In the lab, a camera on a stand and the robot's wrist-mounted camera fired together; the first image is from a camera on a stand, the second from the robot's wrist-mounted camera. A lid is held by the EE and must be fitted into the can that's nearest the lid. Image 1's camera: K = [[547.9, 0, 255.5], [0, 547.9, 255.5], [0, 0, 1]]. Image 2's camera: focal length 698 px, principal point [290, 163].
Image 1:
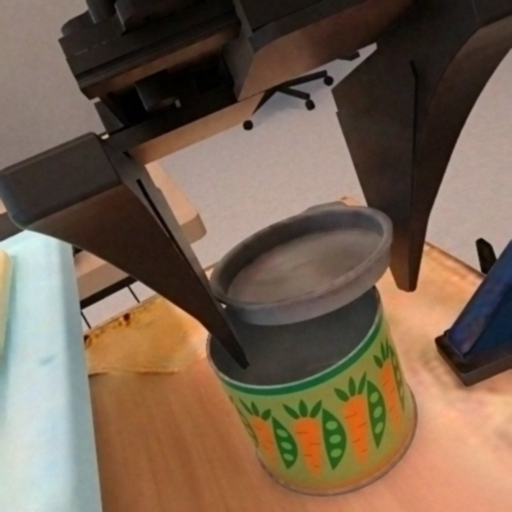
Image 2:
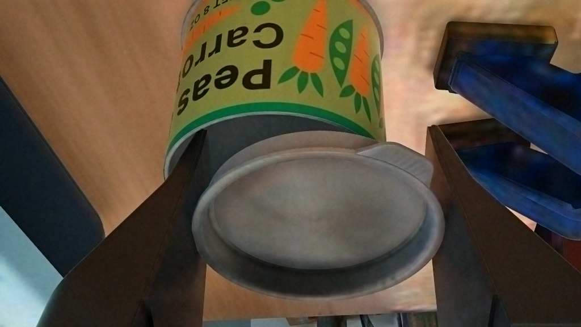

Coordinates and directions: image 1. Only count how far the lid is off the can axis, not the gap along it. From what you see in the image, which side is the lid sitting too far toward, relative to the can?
The right

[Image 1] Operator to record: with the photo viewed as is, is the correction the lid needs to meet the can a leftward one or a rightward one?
Leftward

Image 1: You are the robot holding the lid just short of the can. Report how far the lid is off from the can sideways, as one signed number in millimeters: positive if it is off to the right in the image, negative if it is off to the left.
+11 mm

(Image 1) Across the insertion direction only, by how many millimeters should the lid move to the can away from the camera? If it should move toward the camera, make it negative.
-6 mm

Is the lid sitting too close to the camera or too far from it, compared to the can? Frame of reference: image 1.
Too far

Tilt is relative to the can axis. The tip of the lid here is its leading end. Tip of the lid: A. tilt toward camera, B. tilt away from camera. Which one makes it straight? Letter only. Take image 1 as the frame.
B

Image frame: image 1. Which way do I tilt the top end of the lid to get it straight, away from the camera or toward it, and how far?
Toward the camera, 6.1 degrees
